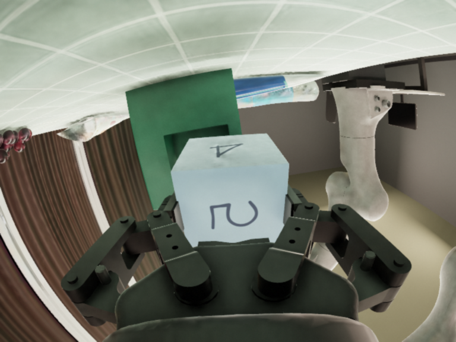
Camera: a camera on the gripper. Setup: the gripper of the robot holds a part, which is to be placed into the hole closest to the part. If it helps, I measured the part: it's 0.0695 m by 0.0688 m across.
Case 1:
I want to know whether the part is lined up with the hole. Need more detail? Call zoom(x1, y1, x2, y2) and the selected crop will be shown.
zoom(130, 80, 330, 280)
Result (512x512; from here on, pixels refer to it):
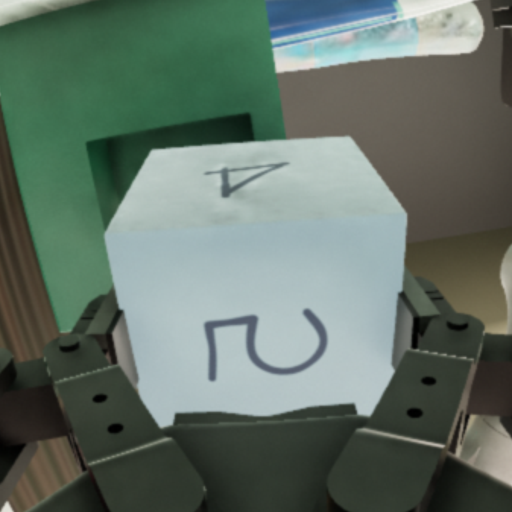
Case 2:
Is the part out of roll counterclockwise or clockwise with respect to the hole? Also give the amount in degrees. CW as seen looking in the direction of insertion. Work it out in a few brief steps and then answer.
Across its leading end, its midline runs from (163, 238) to (350, 226)
Matched to the hole, that would run from (164, 245) to (350, 218)
So it's rolled about 5° clockwise
So: 5 degrees clockwise
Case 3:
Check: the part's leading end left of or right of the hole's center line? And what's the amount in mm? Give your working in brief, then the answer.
Leading end at (256, 232), hole at (180, 207)
Gap along the axis ≈ 32.7 mm
Pushed straight in, it lands at (255, 209)
Its miss has a component of 74.5 px right
Scale that way ≈ 2.35 px/mm
Offset = 74.5 / 2.35 = 31.7 mm
So: 31.7 mm right
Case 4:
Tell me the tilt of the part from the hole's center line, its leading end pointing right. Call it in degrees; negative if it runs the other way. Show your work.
Leading end at (256, 232)
50 mm back along its center line: (261, 305)
If it were straight, that would be at (261, 285)
The difference has a component of 0.4 px right
At about 3.56 px/mm, that's 0.4 / 3.56 = 0.1 mm
Its tail end leans asin(0.1 / 50) = 0° that way
So: 0
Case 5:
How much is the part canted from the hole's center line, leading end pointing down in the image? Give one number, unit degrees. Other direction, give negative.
-7
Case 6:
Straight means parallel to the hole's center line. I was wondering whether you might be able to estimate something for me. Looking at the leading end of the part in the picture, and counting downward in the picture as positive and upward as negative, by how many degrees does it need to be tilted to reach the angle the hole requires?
+7°
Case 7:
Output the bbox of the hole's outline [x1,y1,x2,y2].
[85, 112, 274, 293]
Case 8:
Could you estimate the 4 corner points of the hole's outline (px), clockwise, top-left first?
(85, 141), (250, 112), (274, 270), (120, 293)
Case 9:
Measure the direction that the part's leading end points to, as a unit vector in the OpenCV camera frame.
[-0.01, -0.41, 0.91]
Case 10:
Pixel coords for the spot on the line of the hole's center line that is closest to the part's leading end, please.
(170, 229)
